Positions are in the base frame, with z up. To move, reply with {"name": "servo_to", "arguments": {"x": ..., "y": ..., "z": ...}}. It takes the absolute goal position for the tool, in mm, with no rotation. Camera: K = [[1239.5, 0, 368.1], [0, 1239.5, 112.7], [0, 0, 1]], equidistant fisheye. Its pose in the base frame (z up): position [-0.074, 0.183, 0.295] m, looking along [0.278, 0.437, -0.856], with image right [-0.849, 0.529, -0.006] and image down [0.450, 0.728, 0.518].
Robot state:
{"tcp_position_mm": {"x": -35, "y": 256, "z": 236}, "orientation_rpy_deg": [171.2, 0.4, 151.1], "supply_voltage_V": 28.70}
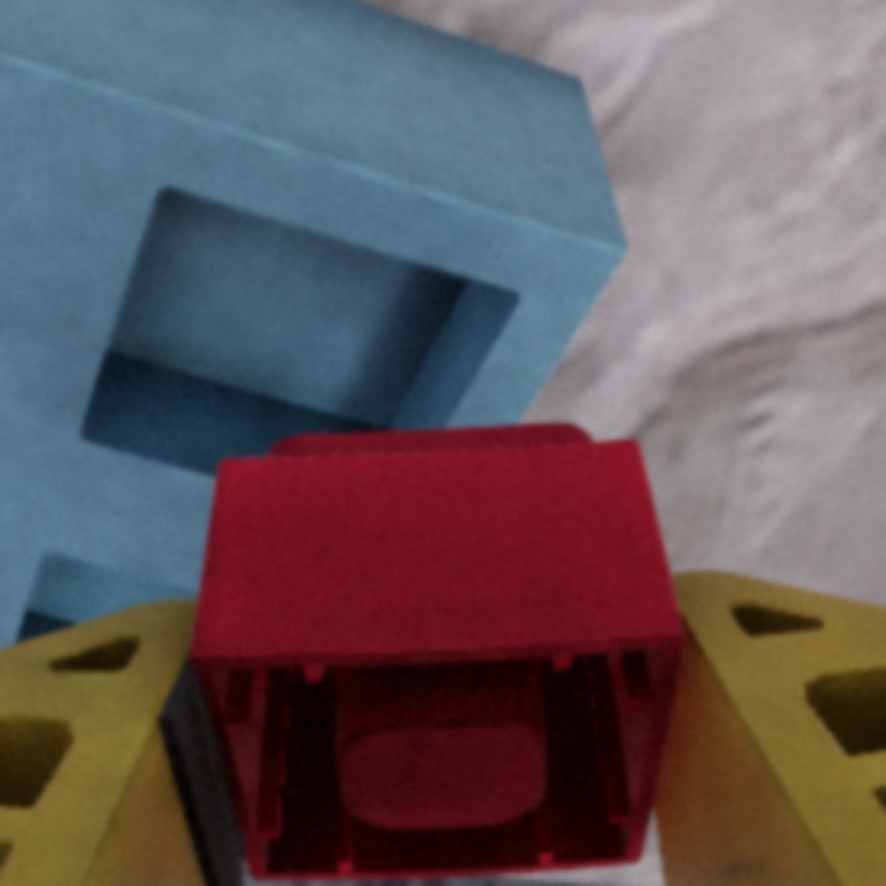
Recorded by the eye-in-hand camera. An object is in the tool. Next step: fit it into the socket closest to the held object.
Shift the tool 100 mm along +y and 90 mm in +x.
{"name": "servo_to", "arguments": {"x": 55, "y": 356, "z": 236}}
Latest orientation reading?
[171.2, 0.4, 151.1]
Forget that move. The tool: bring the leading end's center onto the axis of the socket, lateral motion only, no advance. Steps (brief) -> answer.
Now at {"x": -35, "y": 256, "z": 236}
Move by {"x": 12, "y": -6, "z": 0}
x: -35 + 12 = -23
y: 256 - 6 = 250
z: 236 + 0 = 236
So: {"name": "servo_to", "arguments": {"x": -23, "y": 250, "z": 236}}
